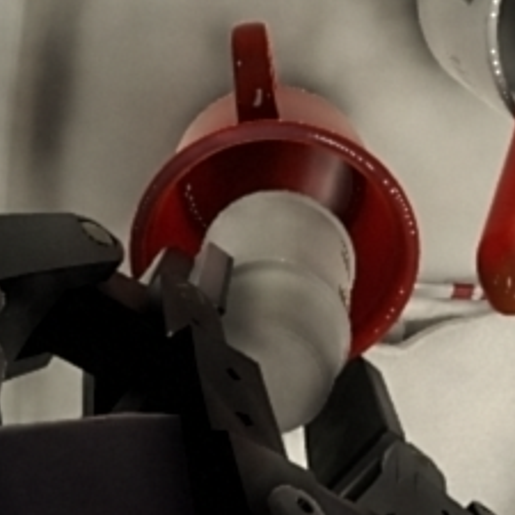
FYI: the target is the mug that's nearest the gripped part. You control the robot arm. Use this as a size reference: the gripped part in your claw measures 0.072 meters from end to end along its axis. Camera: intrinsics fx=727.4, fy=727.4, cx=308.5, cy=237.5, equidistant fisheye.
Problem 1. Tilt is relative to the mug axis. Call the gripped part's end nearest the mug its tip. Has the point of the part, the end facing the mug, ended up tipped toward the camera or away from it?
Away from it
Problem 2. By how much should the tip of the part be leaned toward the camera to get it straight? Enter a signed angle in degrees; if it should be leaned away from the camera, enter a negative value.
5°
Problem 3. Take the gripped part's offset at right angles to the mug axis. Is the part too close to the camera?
Yes.
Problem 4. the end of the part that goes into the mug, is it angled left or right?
right
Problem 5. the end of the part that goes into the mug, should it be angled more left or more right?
left
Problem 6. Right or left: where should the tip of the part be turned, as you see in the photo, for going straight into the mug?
left
